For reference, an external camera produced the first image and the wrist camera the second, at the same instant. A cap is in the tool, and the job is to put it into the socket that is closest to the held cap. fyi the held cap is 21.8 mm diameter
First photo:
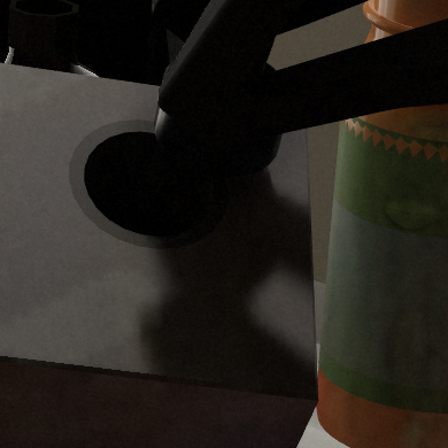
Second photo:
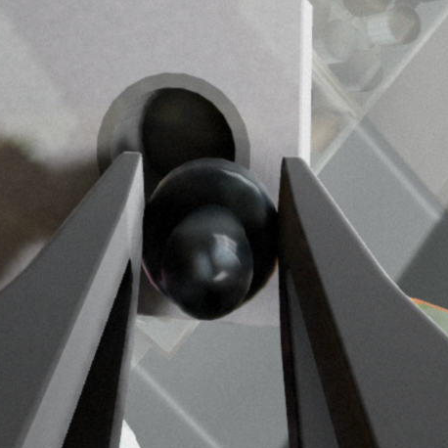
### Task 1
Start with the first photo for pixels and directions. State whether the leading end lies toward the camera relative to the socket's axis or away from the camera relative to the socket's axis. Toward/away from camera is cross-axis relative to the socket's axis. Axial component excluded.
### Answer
Away
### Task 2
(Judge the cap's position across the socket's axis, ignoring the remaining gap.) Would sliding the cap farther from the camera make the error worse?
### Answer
Yes
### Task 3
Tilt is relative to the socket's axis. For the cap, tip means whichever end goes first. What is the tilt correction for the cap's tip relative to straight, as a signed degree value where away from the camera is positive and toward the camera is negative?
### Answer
+7.6°
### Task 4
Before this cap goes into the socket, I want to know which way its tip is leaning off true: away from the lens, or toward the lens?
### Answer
Toward the lens
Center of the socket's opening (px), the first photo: (149, 183)
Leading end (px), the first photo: (215, 138)
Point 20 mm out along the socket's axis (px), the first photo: (174, 109)
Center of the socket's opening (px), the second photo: (172, 151)
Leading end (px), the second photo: (211, 223)
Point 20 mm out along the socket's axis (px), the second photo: (141, 173)
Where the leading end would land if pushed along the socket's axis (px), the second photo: (215, 217)
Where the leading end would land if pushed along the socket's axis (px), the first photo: (209, 155)
